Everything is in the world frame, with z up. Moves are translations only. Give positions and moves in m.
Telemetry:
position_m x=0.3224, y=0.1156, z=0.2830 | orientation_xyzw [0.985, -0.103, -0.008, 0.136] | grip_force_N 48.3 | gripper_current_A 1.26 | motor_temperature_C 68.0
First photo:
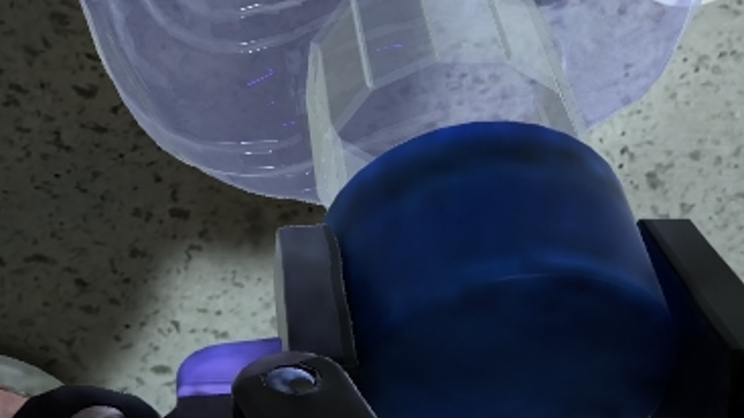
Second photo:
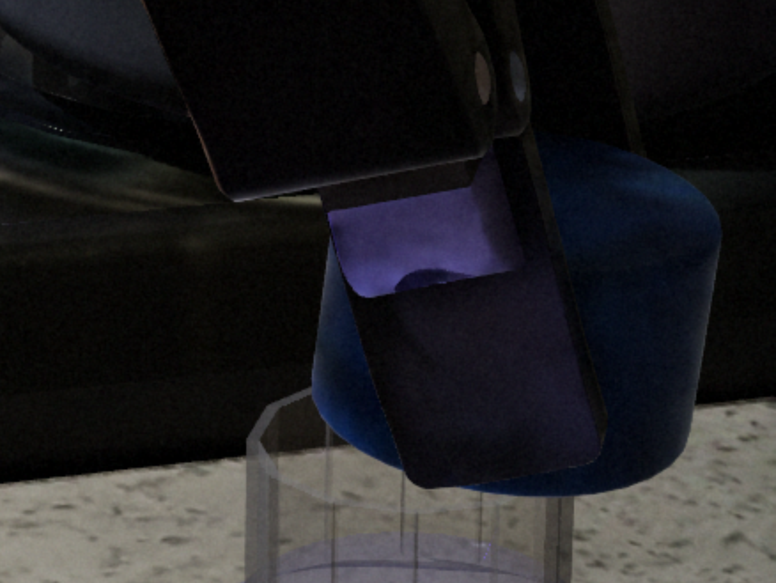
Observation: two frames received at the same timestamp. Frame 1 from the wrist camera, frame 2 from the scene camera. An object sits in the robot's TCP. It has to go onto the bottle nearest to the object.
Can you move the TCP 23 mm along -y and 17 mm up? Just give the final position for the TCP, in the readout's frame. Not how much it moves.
x=0.3224, y=0.0926, z=0.3000
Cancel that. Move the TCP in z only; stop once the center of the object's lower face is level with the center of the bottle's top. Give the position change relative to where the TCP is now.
x=0.0000, y=0.0000, z=-0.0026
